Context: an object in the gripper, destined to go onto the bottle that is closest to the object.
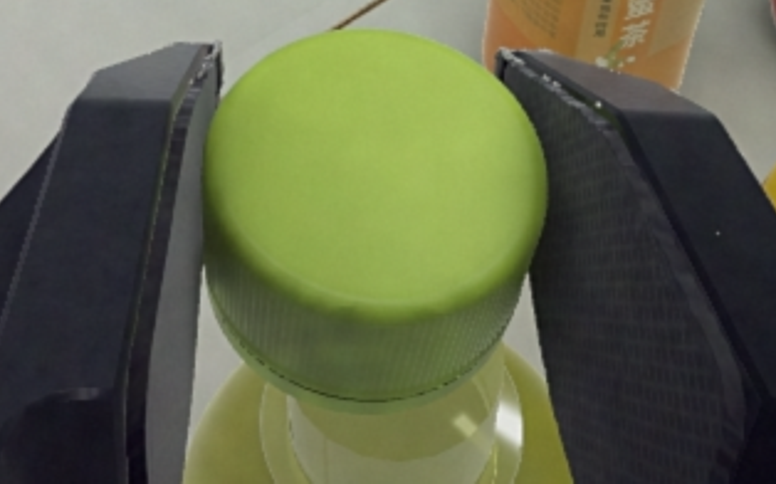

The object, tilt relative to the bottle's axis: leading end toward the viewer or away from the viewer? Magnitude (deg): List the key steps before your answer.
Leading end at [359, 261]
10 mm back along its center line: [368, 204]
If it were straight, that would be at [358, 200]
The difference has a component of 4.0 px toward the viewer
At about 9.51 px/mm, that's 4.0 / 9.51 = 0.4 mm
Its back end leans asin(0.4 / 10) = 2° that way, so its leading end points away from the viewer
So: away, 2°

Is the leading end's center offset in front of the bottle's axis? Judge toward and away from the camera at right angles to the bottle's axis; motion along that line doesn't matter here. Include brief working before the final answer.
Leading end at [359, 261], bottle at [393, 348]
Gap along the axis ≈ 20.2 mm
Pushed straight on, it lands at [361, 362]
Its miss has a component of 14.5 px toward the viewer
Scale that way ≈ 8.68 px/mm
Offset = 14.5 / 8.68 = 1.7 mm
So: yes

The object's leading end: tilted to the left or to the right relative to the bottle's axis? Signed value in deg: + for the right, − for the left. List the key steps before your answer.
Leading end at [359, 261]
10 mm back along its center line: [368, 204]
If it were straight, that would be at [358, 200]
The difference has a component of 9.6 px to the right
At about 11.36 px/mm, that's 9.6 / 11.36 = 0.8 mm
Its back end leans asin(0.8 / 10) = 5° that way, so its leading end points to the left
So: -5

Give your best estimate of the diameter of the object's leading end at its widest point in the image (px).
312 px

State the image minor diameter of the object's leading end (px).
278 px

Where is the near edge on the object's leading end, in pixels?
[356, 416]

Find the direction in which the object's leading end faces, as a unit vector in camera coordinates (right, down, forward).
[-0.03, 0.69, 0.72]

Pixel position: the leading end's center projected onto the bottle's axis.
[395, 247]
